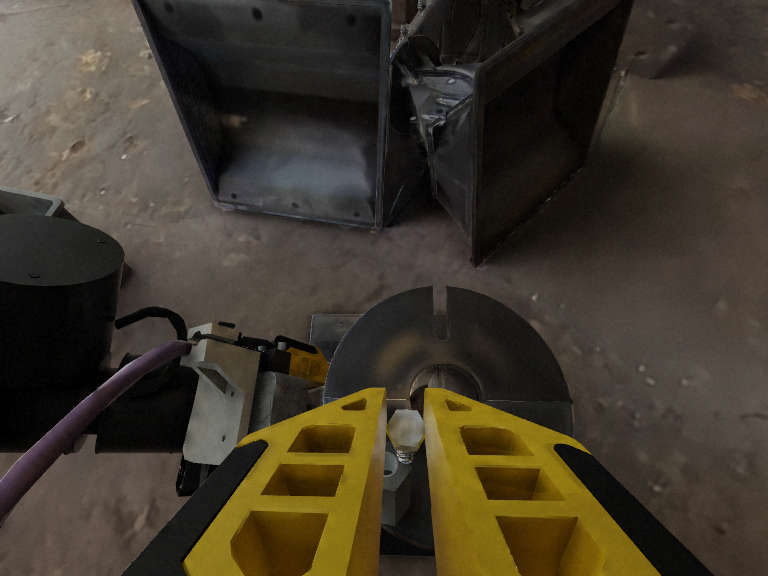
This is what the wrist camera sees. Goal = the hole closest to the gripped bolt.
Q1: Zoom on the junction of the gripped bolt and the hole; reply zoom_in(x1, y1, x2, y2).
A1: zoom_in(350, 370, 460, 480)
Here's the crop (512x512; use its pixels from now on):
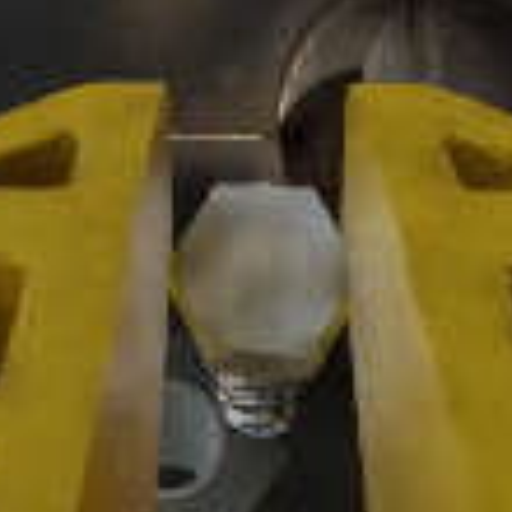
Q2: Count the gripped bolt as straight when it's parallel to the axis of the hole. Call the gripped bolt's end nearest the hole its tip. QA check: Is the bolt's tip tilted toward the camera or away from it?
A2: The tip is tilted 5° away from the camera.
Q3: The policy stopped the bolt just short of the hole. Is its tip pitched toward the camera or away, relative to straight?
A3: Its tip is pitched away from the camera.
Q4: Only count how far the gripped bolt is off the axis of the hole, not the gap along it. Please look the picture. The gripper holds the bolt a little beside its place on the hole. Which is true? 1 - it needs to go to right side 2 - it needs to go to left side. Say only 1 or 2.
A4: 2
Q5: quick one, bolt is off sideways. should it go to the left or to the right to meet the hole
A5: to the left
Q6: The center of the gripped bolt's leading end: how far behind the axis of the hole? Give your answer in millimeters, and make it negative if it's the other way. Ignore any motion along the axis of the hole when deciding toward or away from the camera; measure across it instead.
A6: 2.6
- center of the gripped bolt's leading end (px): [259, 393]
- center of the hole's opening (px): [166, 437]
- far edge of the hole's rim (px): [167, 387]
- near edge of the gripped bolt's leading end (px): [260, 439]
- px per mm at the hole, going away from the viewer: 15.3
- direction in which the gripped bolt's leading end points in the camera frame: [0.04, 0.67, 0.74]
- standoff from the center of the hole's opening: 1.2 mm
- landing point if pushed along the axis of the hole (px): [259, 400]
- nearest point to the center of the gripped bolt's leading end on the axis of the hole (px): [166, 430]
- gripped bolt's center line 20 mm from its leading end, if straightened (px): [266, 258]
